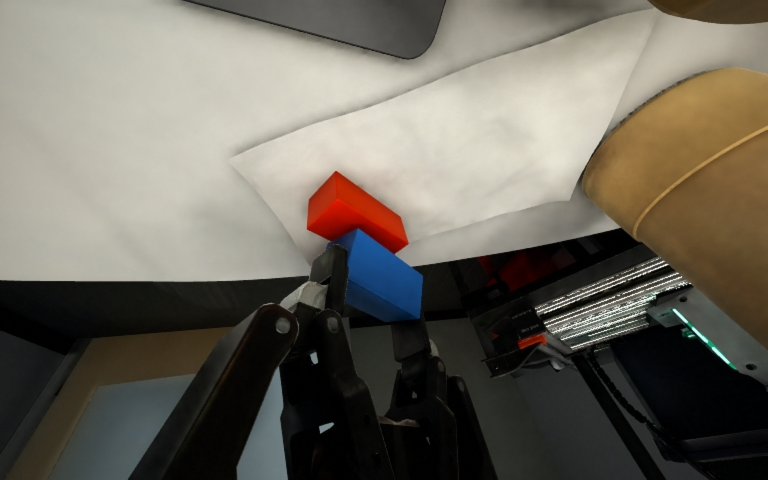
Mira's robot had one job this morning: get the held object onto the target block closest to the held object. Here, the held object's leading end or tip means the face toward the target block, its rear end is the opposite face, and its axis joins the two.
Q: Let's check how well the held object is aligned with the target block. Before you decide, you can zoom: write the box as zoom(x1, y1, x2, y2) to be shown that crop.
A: zoom(280, 130, 480, 330)
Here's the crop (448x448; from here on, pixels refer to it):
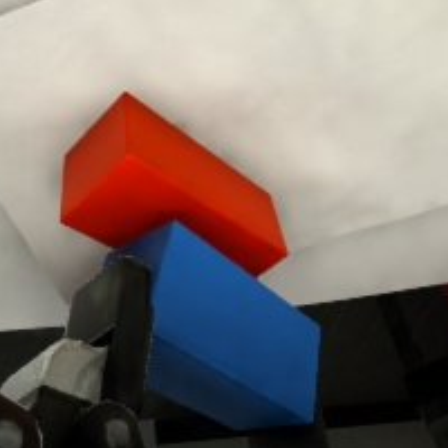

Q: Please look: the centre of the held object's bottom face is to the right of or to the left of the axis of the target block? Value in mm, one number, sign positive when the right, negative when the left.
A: +7.4

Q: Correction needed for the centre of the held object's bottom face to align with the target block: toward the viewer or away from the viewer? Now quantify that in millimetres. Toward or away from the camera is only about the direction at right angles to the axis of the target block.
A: 13.6 mm toward

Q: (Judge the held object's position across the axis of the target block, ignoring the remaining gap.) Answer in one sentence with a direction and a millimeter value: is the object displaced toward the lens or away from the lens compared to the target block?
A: It is displaced 13.6 mm away from the lens.

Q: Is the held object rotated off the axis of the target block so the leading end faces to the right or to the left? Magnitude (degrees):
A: 19° right

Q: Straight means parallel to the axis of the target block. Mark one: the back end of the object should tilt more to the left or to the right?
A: right

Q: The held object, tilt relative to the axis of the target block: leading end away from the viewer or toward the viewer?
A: Toward

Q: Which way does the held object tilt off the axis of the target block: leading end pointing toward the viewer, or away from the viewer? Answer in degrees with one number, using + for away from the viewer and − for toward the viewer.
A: -5

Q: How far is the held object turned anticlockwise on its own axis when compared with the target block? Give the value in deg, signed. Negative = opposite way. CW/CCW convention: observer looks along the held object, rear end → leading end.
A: 0

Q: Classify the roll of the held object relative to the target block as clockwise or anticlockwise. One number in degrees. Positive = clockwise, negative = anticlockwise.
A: 0
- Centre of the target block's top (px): [183, 241]
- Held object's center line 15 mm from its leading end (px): [208, 339]
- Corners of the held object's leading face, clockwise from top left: [106, 252], [175, 217], [321, 325], [250, 342]
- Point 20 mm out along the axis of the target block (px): [192, 301]
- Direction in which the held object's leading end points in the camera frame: [0.16, -0.81, 0.57]
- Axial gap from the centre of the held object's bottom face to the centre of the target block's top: 8.1 mm
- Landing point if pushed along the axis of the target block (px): [215, 268]
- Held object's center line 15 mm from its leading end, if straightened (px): [227, 336]
